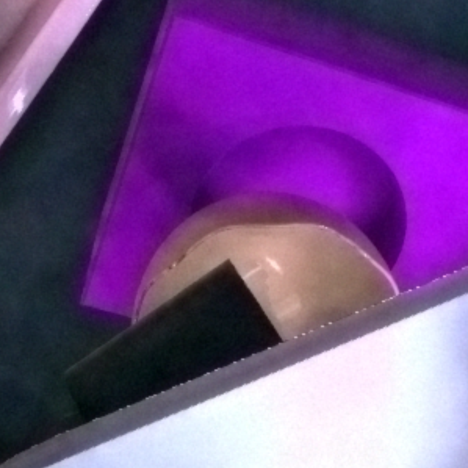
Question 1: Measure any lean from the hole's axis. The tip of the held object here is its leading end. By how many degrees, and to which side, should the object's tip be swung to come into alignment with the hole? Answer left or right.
1.5 degrees, right

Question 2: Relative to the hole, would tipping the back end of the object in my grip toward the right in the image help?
No

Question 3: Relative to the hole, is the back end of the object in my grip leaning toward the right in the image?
Yes

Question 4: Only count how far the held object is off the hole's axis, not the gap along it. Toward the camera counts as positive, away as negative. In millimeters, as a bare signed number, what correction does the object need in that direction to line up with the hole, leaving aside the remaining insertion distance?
-3.5

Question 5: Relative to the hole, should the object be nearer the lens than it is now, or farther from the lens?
Farther

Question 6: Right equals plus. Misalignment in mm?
-8.6 mm

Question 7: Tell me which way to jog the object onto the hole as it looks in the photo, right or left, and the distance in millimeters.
Right, 8.6 millimeters

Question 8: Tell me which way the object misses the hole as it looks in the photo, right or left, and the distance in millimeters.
Left, 8.6 millimeters
